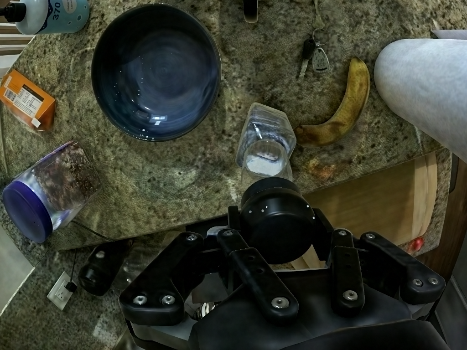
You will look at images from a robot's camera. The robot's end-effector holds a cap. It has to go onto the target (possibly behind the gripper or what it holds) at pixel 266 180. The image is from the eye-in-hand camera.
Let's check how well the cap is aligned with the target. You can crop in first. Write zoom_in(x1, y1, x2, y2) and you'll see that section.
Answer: zoom_in(190, 130, 350, 290)
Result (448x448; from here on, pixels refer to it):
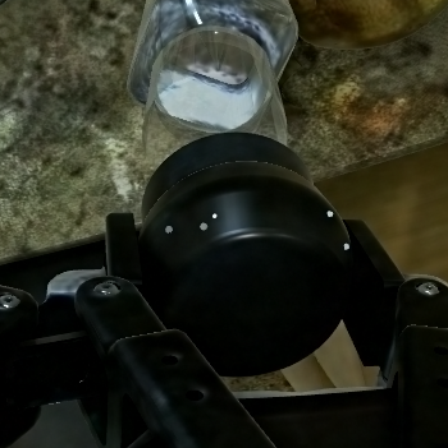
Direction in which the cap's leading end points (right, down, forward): [0.01, -0.45, 0.89]
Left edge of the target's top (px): [144, 144]
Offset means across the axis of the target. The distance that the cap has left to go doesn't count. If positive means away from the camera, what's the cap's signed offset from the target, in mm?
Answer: +6.4 mm
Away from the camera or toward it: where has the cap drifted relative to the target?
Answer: Away from it
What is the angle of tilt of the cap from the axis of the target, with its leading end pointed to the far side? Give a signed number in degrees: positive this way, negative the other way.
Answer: 1
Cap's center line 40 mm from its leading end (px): [250, 309]
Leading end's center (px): [229, 209]
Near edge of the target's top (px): [211, 75]
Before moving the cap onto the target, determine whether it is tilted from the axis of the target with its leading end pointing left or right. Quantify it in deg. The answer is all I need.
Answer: Left, 5 deg
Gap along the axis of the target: 27.1 mm
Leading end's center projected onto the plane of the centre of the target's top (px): [226, 158]
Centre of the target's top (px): [215, 140]
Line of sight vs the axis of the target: 29 deg
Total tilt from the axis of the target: 5 deg
